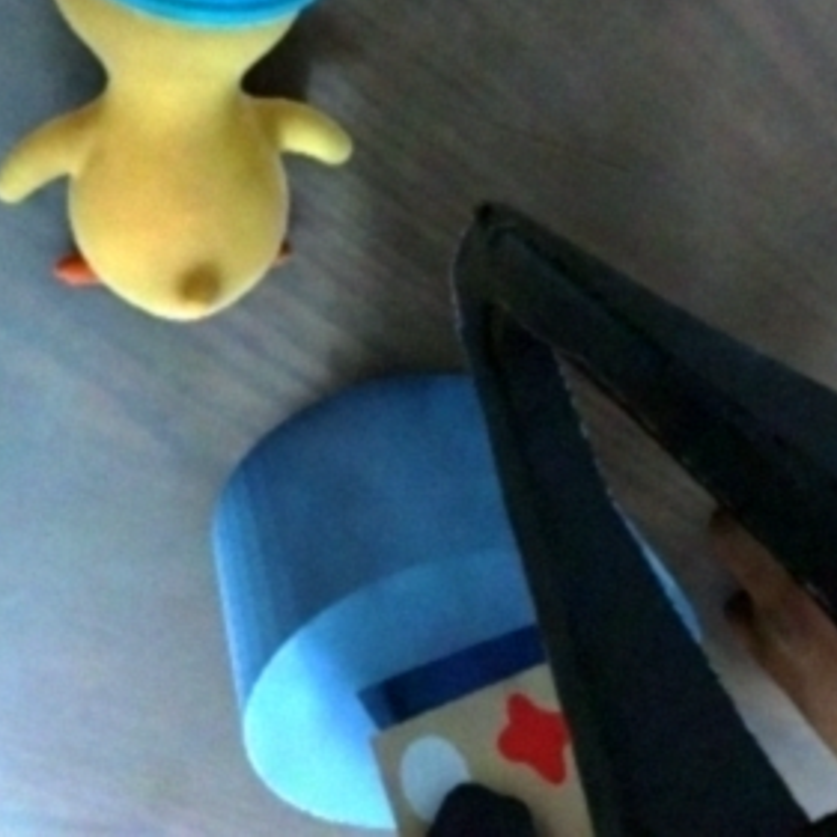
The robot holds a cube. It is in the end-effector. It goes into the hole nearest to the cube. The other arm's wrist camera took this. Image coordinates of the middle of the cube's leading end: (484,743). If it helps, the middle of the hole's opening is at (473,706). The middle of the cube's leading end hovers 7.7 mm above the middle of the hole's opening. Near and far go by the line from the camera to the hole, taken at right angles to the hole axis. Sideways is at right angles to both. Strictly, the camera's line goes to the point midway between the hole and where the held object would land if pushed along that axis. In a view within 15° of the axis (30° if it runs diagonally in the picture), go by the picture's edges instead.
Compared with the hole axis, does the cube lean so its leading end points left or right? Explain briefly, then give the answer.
Leading end at (484,743)
10 mm back along its center line: (507,793)
If it were straight, that would be at (505,794)
The difference has a component of 1.8 px right
At about 4.15 px/mm, that's 1.8 / 4.15 = 0.4 mm
Its tail end leans asin(0.4 / 10) = 2° that way, so its leading end points left
Answer: left
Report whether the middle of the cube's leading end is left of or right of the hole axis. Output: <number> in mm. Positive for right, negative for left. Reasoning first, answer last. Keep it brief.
Leading end at (484,743), hole at (473,706)
Gap along the axis ≈ 7.7 mm
Pushed straight in, it lands at (469,707)
Its miss has a component of 3.6 px left
Scale that way ≈ 3.79 px/mm
Offset = 3.6 / 3.79 = 0.9 mm
Answer: -0.9
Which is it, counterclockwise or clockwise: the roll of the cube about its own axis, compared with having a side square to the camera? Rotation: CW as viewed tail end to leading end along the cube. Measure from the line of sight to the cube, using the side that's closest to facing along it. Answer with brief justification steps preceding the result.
Across its leading end, its midline runs from (397,780) to (573,706)
Square to the camera, that would run from (395,778) to (574,708)
So it's rolled about 3° counterclockwise
Answer: counterclockwise
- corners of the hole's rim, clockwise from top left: (351,691), (539,620), (587,719), (414,781)
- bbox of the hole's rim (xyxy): [351, 620, 587, 781]
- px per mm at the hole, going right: 3.8
